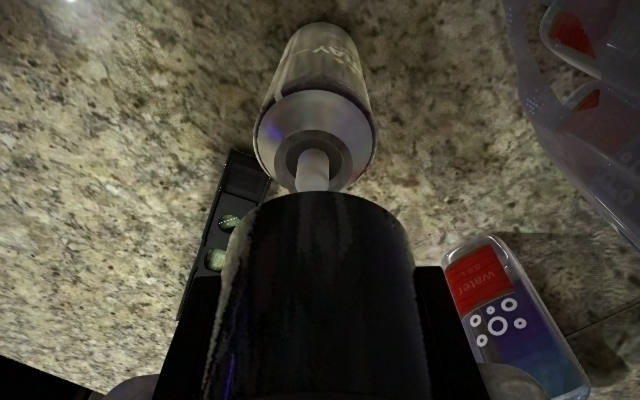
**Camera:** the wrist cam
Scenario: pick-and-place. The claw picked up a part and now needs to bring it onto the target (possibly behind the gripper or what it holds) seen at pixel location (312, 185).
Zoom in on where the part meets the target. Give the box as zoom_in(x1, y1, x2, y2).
zoom_in(170, 70, 490, 390)
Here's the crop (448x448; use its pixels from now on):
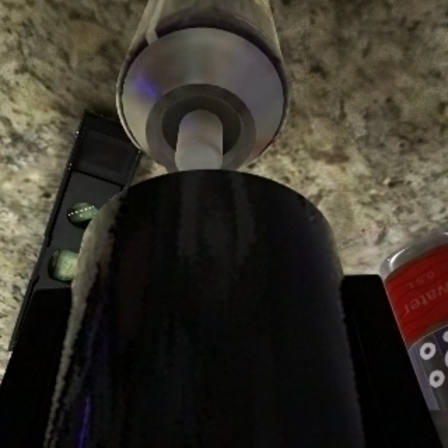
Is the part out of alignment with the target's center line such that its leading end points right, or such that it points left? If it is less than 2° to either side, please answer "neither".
neither
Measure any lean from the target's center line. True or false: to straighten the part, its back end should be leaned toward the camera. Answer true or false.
true
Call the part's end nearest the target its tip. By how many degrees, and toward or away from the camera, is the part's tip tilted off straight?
6 degrees, toward the camera.
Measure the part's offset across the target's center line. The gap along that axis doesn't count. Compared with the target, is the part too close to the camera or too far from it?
Too far
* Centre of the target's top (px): (199, 162)
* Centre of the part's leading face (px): (209, 266)
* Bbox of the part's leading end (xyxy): [81, 168, 336, 337]
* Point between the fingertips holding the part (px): (209, 302)
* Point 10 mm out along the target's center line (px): (197, 185)
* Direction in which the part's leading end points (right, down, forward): [0.00, -0.65, 0.76]
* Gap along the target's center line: 32 mm
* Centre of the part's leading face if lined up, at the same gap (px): (194, 248)
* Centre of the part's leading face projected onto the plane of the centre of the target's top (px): (210, 178)
